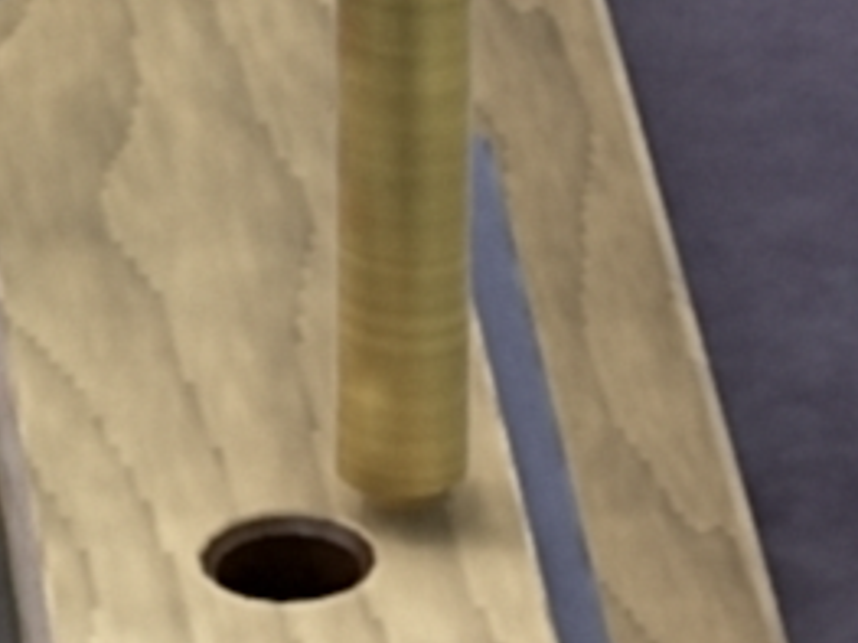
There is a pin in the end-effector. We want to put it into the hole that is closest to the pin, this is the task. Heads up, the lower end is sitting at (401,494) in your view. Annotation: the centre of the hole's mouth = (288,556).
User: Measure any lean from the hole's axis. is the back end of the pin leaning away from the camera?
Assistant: yes
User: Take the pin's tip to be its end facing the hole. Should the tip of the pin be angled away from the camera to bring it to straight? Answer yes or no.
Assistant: yes
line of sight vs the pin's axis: 63 degrees
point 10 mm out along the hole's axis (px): (285,360)
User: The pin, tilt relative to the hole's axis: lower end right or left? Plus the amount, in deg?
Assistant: left, 1 degree
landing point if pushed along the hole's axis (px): (401,508)
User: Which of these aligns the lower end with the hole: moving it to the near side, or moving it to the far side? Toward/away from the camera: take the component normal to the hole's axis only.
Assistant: near side
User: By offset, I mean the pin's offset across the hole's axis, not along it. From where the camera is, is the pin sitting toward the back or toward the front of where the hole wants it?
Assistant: back
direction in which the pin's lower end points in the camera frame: [0.03, 0.88, 0.47]
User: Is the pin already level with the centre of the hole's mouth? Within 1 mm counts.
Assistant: yes
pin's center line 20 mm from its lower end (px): (403,87)
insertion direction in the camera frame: [0.05, 0.85, 0.52]
